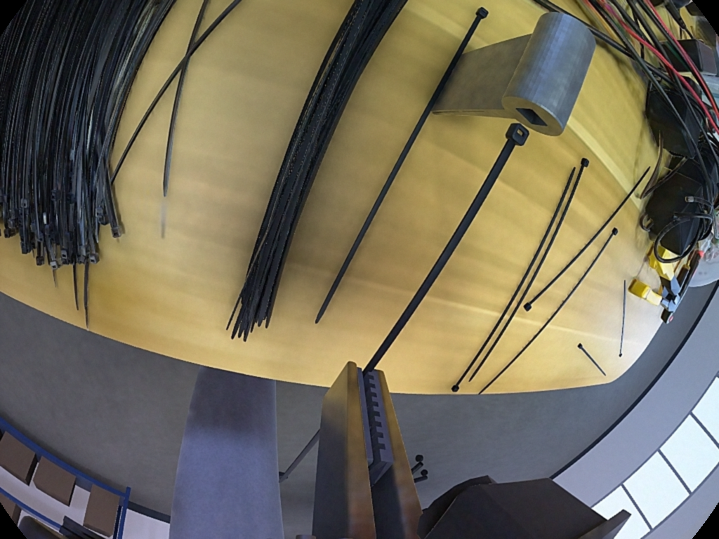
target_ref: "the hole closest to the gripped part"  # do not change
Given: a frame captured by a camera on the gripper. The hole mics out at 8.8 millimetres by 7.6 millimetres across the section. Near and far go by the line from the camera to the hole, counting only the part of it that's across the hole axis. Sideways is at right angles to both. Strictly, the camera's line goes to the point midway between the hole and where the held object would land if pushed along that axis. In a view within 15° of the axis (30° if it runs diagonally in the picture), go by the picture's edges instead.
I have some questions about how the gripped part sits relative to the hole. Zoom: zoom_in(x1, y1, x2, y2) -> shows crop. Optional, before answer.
zoom_in(460, 50, 580, 170)
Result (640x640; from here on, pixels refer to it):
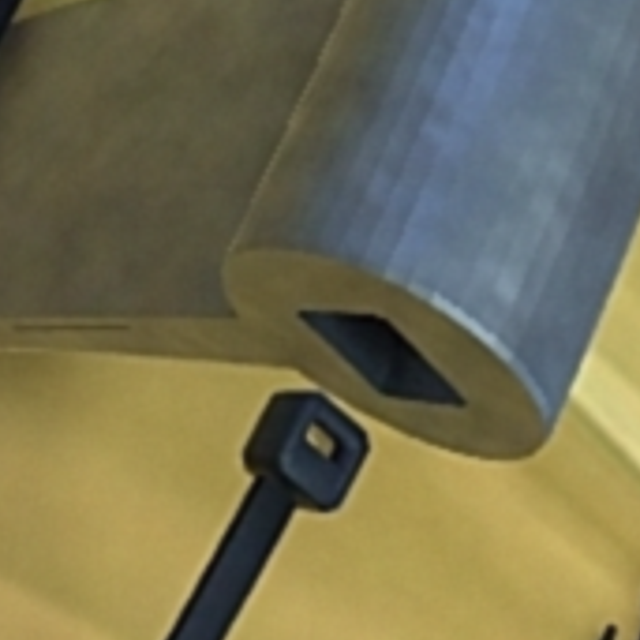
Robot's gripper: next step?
Turn the gripped part 7° clockwise, as seen from its tail end. Move the gripped part 1.5 mm to the right and 3.9 mm further from the camera. Then guide it straight in.
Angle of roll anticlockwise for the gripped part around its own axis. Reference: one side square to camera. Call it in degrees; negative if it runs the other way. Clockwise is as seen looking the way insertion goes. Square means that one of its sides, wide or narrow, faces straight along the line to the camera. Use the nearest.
-31
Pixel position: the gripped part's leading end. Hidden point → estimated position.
(327, 410)
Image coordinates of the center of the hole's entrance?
(382, 357)
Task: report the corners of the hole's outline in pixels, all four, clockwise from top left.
(291, 310), (382, 314), (473, 408), (382, 396)
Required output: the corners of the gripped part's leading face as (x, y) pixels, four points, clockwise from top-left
(274, 382), (315, 382), (379, 439), (338, 437)
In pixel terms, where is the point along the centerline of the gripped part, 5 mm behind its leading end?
(288, 485)
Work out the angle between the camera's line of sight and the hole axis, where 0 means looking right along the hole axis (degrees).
68°
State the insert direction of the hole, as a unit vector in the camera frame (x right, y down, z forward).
[0.43, -0.84, -0.33]
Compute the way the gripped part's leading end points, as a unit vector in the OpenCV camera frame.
[0.46, -0.82, -0.34]
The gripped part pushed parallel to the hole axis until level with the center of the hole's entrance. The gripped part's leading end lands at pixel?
(369, 321)
